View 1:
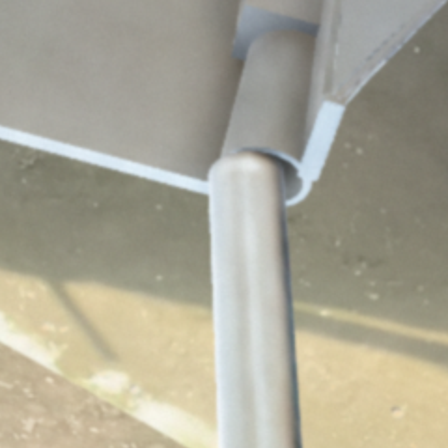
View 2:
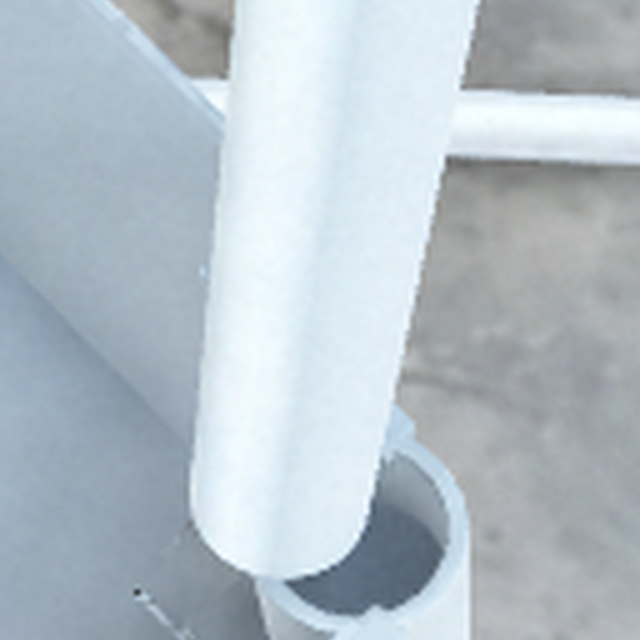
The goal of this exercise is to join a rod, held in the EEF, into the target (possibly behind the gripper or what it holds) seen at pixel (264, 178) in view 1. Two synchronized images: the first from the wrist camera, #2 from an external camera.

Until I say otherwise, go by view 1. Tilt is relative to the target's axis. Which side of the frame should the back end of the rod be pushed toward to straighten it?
Left
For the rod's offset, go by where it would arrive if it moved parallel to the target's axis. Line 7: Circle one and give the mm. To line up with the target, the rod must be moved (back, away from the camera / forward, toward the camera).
Back, away from the camera, 5.0 mm
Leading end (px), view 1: (246, 173)
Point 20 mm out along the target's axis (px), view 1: (244, 261)
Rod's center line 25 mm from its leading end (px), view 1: (251, 283)
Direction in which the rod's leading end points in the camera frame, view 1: [-0.02, -0.88, 0.48]
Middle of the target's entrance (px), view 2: (356, 528)
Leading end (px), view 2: (279, 502)
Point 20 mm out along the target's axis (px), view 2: (344, 442)
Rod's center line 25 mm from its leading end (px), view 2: (305, 330)
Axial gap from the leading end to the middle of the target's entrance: 3.9 mm
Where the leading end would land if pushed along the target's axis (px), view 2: (282, 517)
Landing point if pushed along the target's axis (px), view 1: (250, 158)
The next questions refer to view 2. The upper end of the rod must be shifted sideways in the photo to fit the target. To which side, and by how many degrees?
Left, 10.1°
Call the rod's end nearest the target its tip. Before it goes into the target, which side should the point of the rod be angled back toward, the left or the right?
It should be angled back toward the right.
